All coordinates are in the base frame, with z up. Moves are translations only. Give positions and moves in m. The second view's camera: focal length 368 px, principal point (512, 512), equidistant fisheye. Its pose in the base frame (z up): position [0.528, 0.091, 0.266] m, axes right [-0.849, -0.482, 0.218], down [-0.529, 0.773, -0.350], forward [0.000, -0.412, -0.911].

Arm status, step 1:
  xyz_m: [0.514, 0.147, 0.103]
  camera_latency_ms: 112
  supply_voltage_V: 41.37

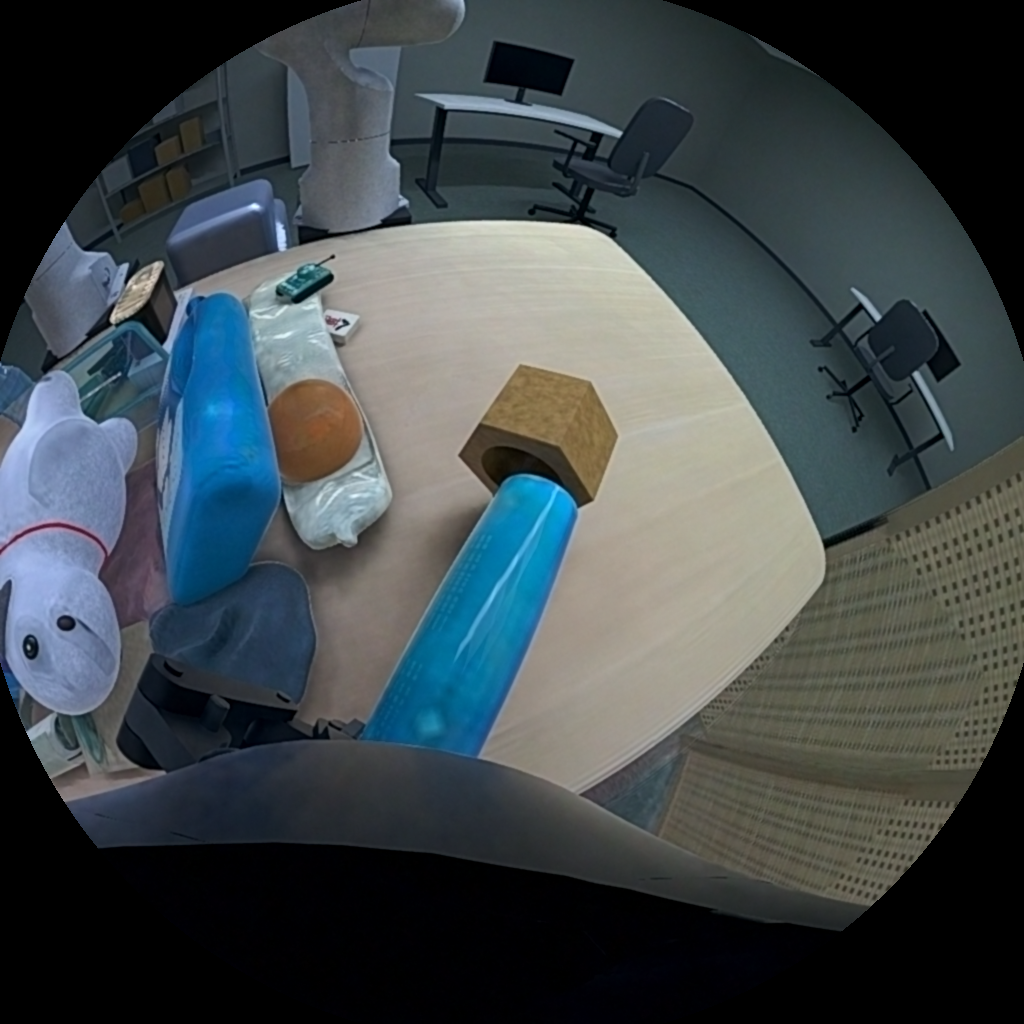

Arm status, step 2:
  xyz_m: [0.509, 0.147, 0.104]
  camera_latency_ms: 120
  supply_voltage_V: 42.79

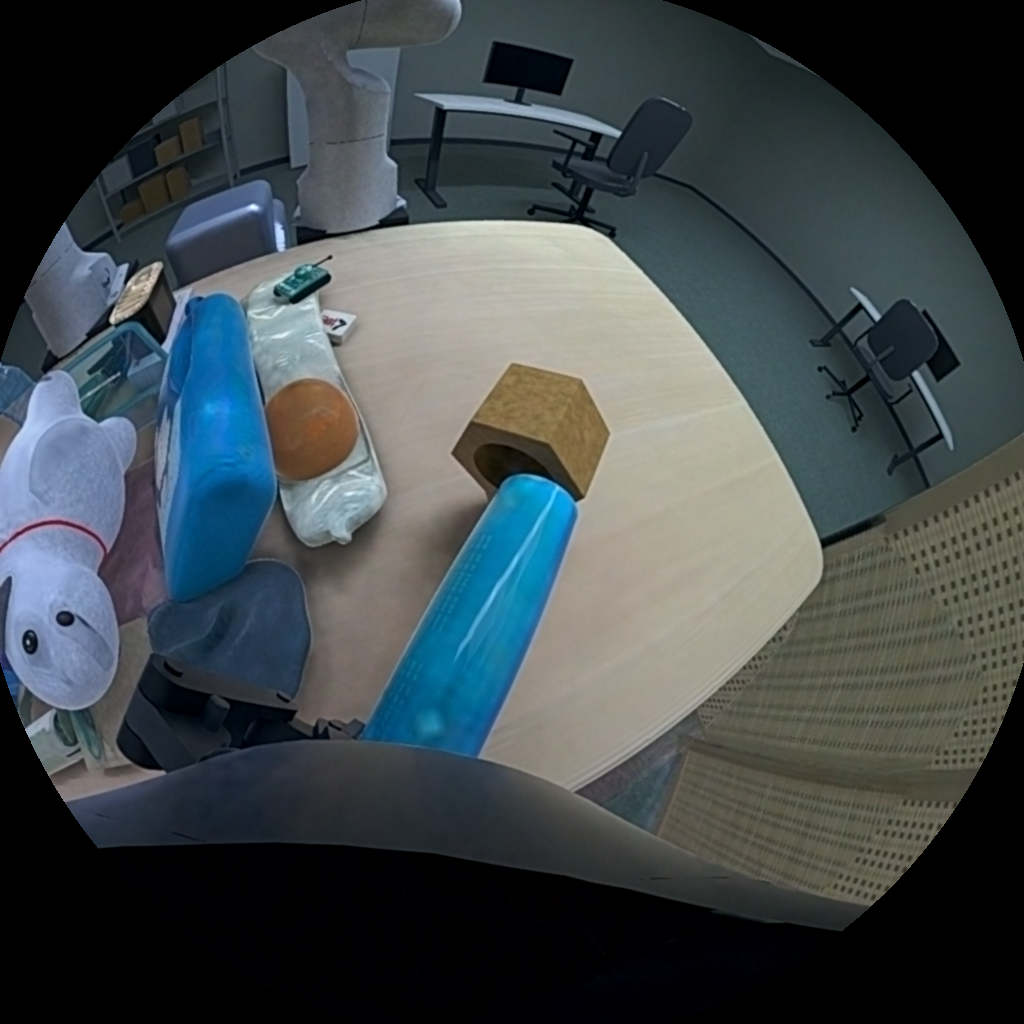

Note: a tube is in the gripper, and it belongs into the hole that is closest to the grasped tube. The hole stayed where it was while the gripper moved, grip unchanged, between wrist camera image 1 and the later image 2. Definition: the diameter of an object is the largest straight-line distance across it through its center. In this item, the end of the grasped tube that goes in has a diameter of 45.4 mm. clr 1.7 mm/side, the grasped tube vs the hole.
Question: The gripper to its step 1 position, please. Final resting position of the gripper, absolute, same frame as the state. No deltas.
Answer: [0.514, 0.147, 0.103]
